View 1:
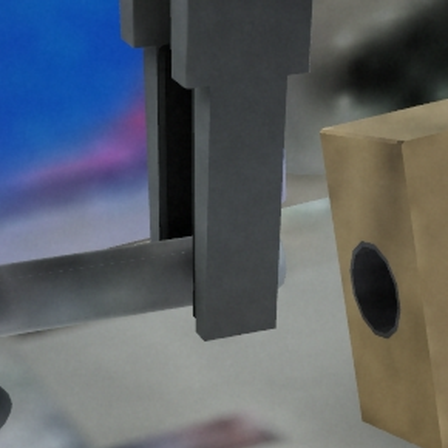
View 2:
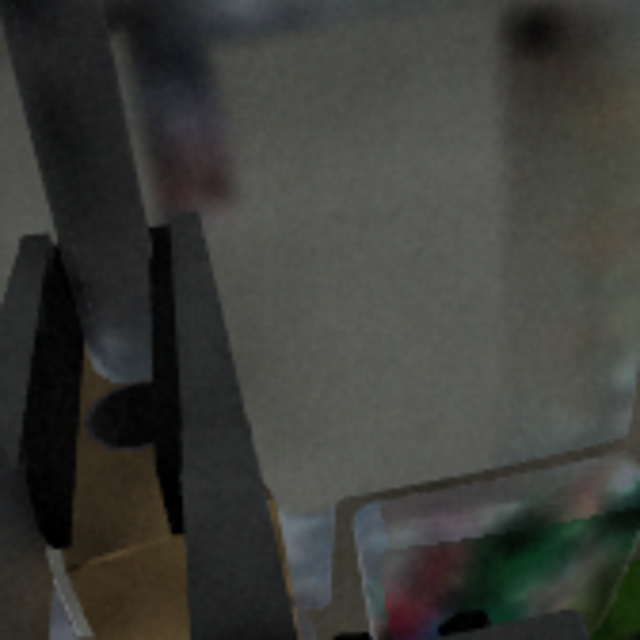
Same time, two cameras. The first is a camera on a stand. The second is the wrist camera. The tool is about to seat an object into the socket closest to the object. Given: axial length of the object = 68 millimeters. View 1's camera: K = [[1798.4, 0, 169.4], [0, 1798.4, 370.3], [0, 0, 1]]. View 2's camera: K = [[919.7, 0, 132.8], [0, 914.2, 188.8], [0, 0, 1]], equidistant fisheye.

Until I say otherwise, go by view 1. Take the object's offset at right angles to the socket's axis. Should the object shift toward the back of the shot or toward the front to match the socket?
Toward the back
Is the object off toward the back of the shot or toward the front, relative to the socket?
Toward the front
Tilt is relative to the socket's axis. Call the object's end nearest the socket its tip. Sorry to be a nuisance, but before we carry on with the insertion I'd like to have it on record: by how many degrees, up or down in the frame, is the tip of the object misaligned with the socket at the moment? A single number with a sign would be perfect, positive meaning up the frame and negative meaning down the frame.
-5°
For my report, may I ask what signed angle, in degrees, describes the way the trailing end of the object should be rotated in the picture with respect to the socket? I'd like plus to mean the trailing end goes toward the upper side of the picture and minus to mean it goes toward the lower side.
-5°
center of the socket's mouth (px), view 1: (374, 290)
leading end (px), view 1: (275, 257)
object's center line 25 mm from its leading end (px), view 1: (143, 278)
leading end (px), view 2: (132, 359)
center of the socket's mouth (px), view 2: (139, 413)
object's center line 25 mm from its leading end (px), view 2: (98, 214)
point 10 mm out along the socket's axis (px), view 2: (125, 366)
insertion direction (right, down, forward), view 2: [0.22, 0.88, 0.42]
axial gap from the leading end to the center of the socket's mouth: 18.2 mm
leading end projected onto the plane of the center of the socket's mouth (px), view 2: (158, 451)
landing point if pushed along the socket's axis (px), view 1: (365, 234)
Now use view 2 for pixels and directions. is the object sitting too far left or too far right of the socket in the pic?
too far right
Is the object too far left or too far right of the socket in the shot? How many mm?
Right, 1.3 mm
